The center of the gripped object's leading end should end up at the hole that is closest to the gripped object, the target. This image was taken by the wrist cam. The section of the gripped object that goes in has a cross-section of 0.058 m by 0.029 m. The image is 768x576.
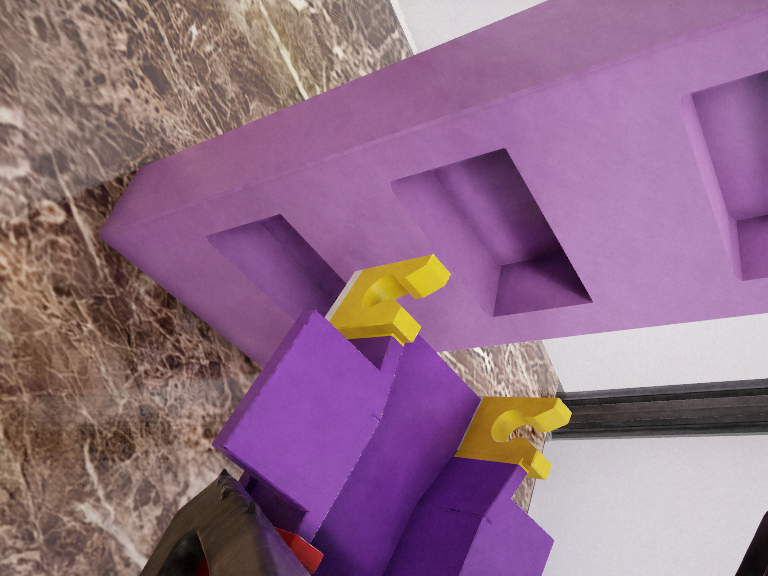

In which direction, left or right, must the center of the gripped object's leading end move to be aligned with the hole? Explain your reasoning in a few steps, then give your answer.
Leading end at (463, 342), hole at (495, 246)
Gap along the axis ≈ 32.4 mm
Pushed straight in, it lands at (481, 242)
Its miss has a component of 14.0 px left
Scale that way ≈ 3.69 px/mm
Offset = 14.0 / 3.69 = 3.8 mm
=> Right

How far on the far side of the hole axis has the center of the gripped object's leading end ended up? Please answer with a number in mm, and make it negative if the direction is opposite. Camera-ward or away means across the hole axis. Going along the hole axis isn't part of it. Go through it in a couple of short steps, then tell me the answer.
Leading end at (463, 342), hole at (495, 246)
Gap along the axis ≈ 32.4 mm
Pushed straight in, it lands at (481, 242)
Its miss has a component of 0.8 px closer to the camera
Scale that way ≈ 2.36 px/mm
Offset = 0.8 / 2.36 = 0.3 mm
=> -0.3

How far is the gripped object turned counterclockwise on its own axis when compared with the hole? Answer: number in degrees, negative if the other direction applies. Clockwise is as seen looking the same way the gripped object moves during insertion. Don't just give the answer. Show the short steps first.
Across its leading end, its midline runs from (390, 262) to (526, 411)
Matched to the hole, that would run from (408, 261) to (508, 409)
So it's rolled about 12° counterclockwise
=> 12

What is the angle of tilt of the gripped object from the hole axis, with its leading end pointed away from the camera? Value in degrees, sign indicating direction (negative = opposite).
-2

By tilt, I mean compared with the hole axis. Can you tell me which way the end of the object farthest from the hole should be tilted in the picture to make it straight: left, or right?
Right

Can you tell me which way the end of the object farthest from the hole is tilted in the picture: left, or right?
Left

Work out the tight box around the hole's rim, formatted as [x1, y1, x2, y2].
[385, 147, 593, 317]

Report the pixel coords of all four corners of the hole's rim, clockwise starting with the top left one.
(385, 182), (505, 147), (593, 302), (488, 317)

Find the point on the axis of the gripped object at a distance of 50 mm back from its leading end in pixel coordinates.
(367, 529)

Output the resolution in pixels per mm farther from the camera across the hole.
2.4

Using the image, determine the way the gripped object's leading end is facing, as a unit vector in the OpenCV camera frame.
[0.46, -0.74, 0.48]

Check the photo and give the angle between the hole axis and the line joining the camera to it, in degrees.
50°
